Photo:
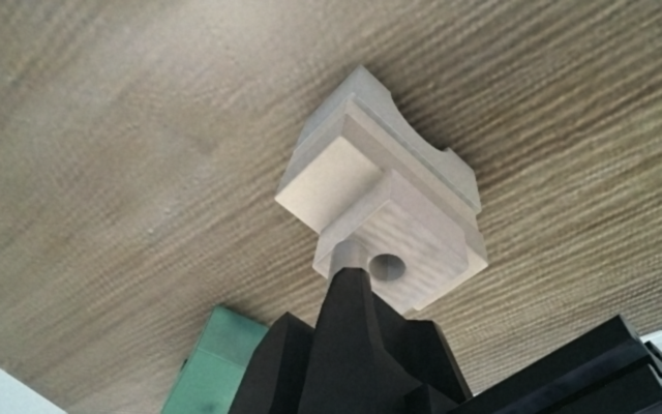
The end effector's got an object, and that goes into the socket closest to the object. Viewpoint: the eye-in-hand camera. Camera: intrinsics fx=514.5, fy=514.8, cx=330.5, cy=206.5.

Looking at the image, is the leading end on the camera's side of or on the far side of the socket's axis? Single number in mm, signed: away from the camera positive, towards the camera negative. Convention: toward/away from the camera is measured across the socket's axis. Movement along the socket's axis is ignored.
-5.4

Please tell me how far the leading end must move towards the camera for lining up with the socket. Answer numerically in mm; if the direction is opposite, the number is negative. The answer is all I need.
-5.4

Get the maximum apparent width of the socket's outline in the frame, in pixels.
37 px

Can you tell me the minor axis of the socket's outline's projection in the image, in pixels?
28 px

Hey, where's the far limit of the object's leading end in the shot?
[348, 268]

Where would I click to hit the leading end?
[349, 254]

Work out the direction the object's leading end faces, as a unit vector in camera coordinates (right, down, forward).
[0.09, -0.51, 0.86]

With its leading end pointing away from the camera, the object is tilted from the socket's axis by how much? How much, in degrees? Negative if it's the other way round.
3

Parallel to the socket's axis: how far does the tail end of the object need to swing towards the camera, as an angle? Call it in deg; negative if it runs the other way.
-3

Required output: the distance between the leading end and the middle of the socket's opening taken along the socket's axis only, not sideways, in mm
2.0 mm

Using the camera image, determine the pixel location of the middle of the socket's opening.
[386, 269]
